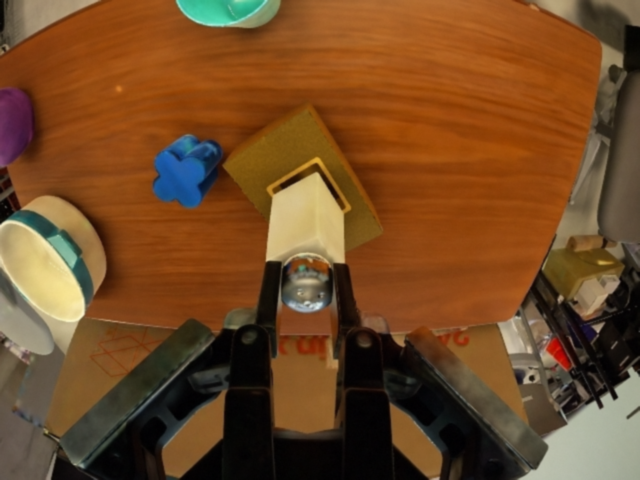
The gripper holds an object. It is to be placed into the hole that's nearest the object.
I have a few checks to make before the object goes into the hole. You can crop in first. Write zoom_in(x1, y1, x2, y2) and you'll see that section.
zoom_in(170, 140, 420, 390)
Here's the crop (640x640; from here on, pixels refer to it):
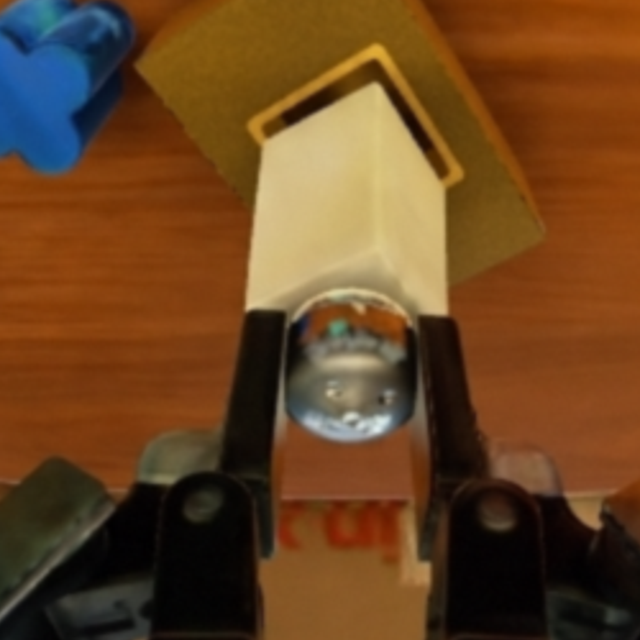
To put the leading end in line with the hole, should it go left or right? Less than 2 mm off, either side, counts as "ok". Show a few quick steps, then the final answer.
Leading end at [355, 164], hole at [356, 150]
Gap along the axis ≈ 2.2 mm
Pushed straight in, it lands at [355, 160]
Its miss has a component of 1.2 px left
Scale that way ≈ 4.14 px/mm
Offset = 1.2 / 4.14 = 0.3 mm
So: ok
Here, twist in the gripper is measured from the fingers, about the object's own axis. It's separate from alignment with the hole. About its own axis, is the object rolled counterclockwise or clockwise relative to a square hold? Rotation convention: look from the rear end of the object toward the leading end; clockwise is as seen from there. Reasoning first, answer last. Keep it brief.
Across its leading end, its midline runs from [299, 192] to [413, 135]
Square in the fingers, that would run from [289, 161] to [421, 168]
So it's rolled about 34° counterclockwise
So: counterclockwise
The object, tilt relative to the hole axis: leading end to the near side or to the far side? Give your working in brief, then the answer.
Leading end at [355, 164]
50 mm back along its center line: [352, 302]
If it were straight, that would be at [353, 288]
The difference has a component of 14.3 px to the far side
At about 4.29 px/mm, that's 14.3 / 4.29 = 3.3 mm
Its rear end leans asin(3.3 / 50) = 4° that way, so its leading end points to the near side
So: near side
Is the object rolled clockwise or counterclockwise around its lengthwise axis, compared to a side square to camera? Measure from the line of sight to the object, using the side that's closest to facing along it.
counterclockwise
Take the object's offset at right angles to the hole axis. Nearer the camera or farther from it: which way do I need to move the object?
Nearer the camera.
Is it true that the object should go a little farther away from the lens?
No
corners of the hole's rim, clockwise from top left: [257, 127], [376, 55], [453, 173], [340, 234]
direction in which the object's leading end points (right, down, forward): [-0.02, -0.61, 0.79]
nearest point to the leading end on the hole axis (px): [356, 154]
